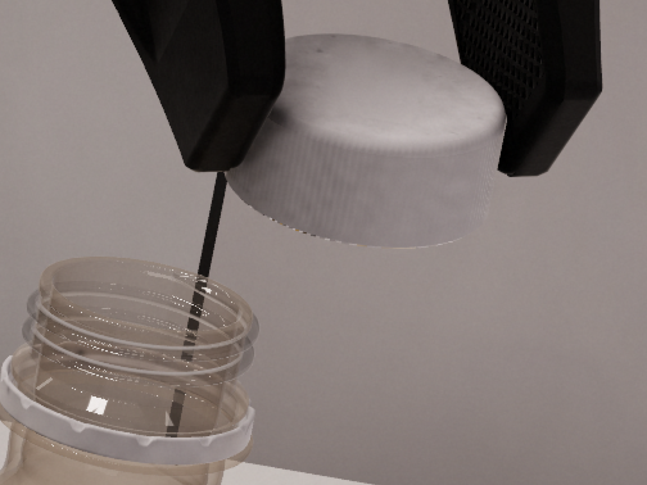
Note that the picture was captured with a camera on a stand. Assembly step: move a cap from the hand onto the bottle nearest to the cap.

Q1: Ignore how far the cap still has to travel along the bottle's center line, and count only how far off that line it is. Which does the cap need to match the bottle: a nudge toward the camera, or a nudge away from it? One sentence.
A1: It needs a nudge away from the camera.
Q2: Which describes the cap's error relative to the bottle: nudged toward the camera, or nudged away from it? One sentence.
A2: It's nudged toward the camera.
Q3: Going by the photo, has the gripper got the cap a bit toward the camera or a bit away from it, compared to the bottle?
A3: A bit toward the camera, 3 mm.
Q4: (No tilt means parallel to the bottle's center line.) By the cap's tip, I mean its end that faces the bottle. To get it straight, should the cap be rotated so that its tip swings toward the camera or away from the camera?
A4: Toward the camera
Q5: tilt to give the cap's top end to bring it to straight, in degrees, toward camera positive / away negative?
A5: -8°
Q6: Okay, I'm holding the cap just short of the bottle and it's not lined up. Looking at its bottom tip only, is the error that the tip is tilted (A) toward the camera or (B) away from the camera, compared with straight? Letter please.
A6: B
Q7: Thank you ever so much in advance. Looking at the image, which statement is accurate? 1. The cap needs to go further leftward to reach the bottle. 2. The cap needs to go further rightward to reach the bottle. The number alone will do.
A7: 1
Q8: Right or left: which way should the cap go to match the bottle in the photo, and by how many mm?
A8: Left, 21 mm
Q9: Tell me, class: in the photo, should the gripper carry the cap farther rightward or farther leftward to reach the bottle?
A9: It should carry it farther leftward.
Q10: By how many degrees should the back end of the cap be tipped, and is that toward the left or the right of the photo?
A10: 2°, toward the right.
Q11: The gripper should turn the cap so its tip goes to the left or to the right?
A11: So the tip goes to the left.
